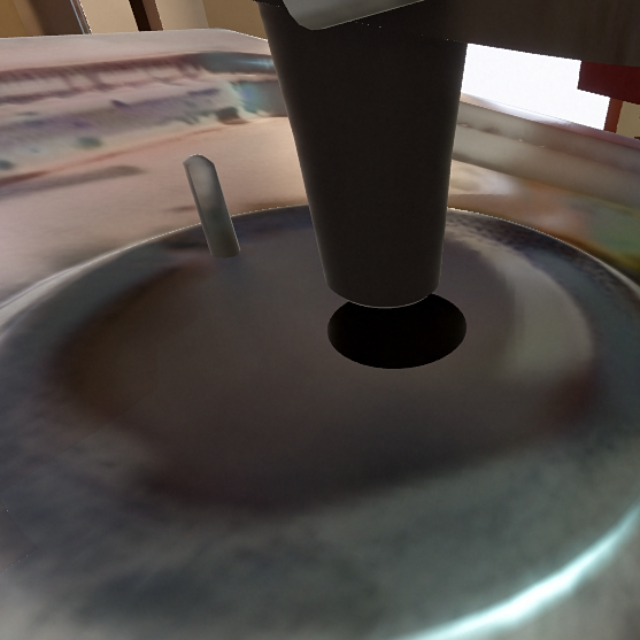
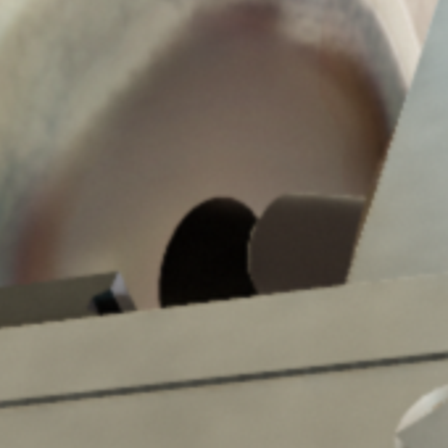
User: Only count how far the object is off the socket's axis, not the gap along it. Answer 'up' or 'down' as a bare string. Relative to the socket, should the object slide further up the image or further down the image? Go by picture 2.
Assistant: down

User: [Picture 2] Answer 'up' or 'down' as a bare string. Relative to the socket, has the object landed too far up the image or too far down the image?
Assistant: up

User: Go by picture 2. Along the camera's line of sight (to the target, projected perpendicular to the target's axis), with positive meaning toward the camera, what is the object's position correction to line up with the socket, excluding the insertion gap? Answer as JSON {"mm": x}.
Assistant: {"mm": -2}

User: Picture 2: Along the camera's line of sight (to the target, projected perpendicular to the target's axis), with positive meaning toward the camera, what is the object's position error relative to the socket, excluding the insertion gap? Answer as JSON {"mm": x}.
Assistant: {"mm": 2}

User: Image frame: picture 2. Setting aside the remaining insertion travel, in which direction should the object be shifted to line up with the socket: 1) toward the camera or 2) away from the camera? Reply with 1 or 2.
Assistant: 2
